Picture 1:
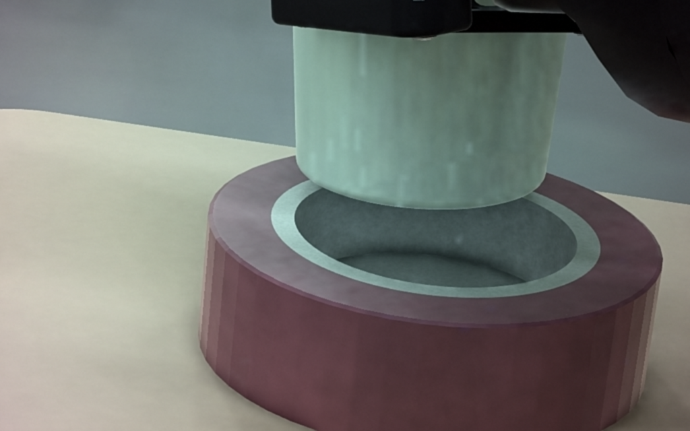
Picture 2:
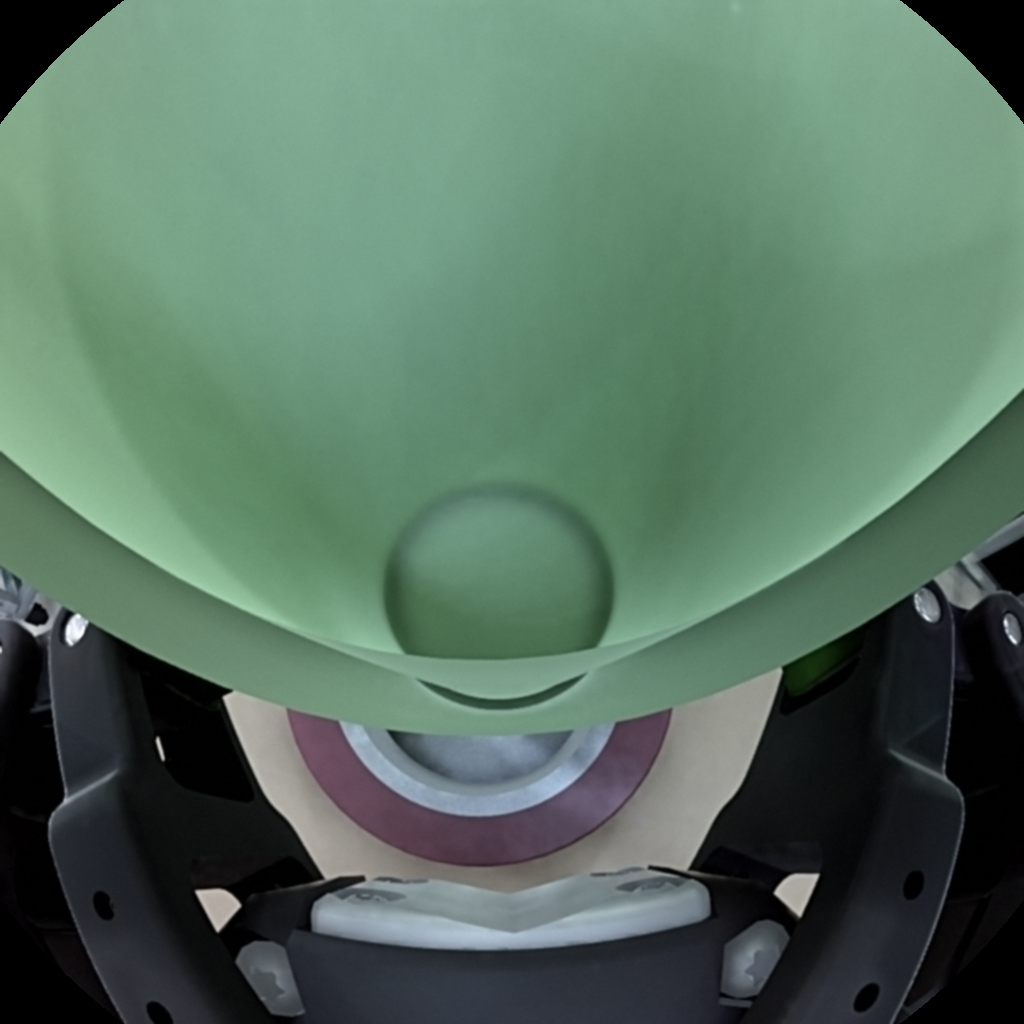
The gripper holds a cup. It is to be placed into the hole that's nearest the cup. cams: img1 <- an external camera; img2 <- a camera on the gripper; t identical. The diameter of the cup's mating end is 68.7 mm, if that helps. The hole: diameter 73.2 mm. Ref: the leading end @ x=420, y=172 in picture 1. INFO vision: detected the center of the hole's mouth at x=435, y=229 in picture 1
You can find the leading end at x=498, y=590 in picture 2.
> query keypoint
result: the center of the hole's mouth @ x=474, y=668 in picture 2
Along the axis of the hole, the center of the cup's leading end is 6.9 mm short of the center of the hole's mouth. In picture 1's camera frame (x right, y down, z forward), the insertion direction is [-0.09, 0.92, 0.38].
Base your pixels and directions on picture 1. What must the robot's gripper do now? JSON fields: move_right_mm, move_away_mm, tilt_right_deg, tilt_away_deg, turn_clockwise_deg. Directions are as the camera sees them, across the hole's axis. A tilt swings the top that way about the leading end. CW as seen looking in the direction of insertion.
{"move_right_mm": 5.7, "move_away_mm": -21.3, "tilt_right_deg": 3, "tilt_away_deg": -3, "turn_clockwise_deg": 0}
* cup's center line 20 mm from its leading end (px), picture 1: x=425, y=99
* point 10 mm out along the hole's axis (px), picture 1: x=440, y=193
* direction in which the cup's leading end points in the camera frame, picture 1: [-0.05, 0.94, 0.32]
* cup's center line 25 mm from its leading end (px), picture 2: x=497, y=554
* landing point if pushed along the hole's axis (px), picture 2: x=498, y=596
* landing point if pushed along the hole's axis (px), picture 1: x=417, y=196
